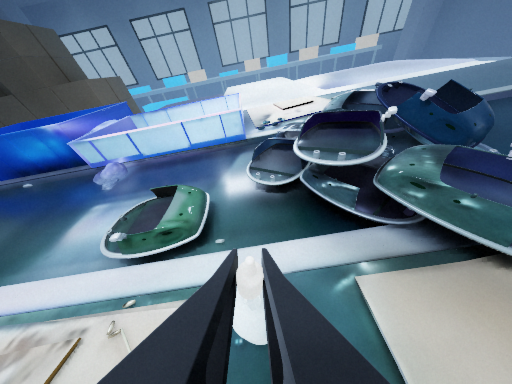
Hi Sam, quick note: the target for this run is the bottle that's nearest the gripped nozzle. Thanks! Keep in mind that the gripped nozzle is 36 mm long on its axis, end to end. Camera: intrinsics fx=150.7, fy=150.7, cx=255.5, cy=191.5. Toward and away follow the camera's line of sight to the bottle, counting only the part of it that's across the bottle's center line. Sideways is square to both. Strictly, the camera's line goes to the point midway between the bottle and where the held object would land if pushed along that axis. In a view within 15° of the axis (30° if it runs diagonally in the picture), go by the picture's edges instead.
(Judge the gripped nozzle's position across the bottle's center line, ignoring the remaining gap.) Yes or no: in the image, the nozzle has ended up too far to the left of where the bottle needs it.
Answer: No
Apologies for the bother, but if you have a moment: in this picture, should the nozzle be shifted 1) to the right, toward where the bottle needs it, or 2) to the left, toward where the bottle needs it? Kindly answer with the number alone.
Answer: 2
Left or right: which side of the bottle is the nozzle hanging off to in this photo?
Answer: right
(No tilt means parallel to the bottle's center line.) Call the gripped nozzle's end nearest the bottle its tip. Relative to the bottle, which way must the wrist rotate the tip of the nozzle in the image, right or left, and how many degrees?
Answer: Right, 8 degrees
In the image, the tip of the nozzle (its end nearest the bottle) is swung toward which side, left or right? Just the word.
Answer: left
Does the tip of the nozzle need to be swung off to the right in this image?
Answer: Yes.
